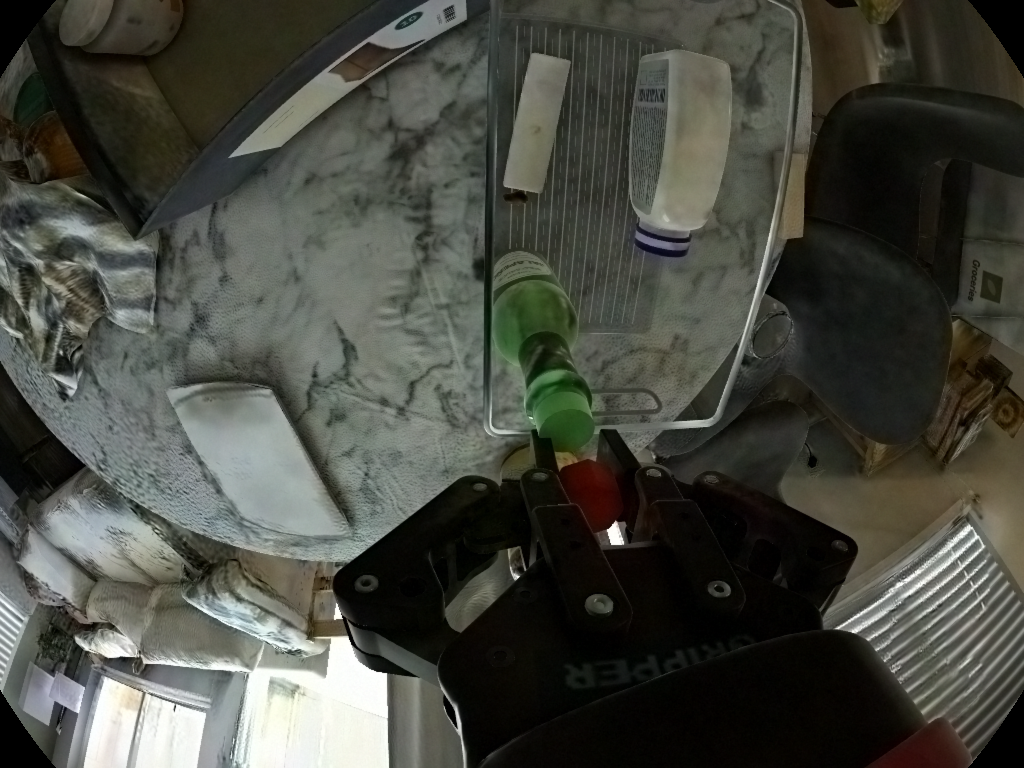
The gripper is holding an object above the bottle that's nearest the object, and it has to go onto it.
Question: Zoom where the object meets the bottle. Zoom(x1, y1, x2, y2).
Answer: zoom(480, 340, 670, 530)
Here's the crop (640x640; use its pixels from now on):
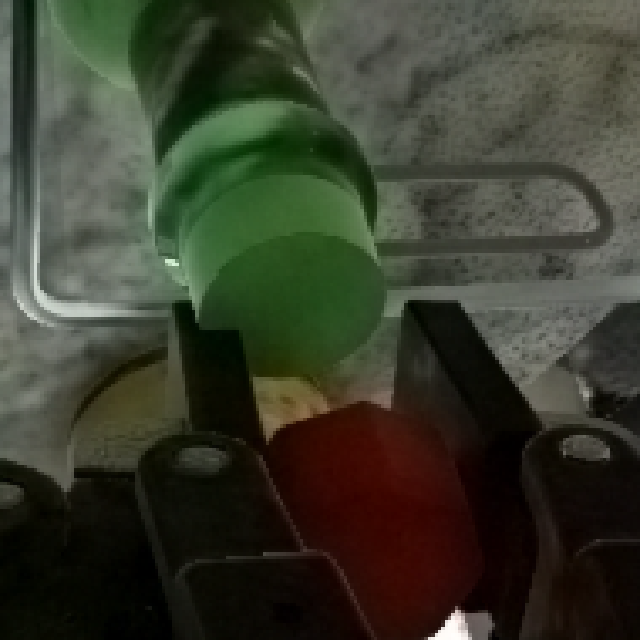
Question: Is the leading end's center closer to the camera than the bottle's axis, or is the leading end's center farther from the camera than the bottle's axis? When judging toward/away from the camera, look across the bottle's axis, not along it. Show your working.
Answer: Leading end at (350, 497), bottle at (294, 309)
Gap along the axis ≈ 21.0 mm
Pushed straight on, it lands at (311, 364)
Its miss has a component of 57.5 px farther from the camera
Scale that way ≈ 6.25 px/mm
Offset = 57.5 / 6.25 = 9.2 mm
Answer: Farther
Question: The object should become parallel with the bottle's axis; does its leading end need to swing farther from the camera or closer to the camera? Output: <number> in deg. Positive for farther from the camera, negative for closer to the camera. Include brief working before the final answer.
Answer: If it were straight, the object would be seen about 51° from end-on
It's seen about 39° from end-on
Its back end leans 51 - 39 = 12° closer to the camera, so its leading end points farther from the camera
Answer: -12
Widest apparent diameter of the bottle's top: 193 px
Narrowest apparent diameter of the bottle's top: 142 px
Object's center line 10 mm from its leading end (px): (366, 557)
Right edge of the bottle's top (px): (387, 281)
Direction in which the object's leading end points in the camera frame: [-0.02, -0.39, 0.92]
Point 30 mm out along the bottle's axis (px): (352, 508)
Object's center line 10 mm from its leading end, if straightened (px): (371, 569)
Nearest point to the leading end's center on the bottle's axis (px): (333, 443)
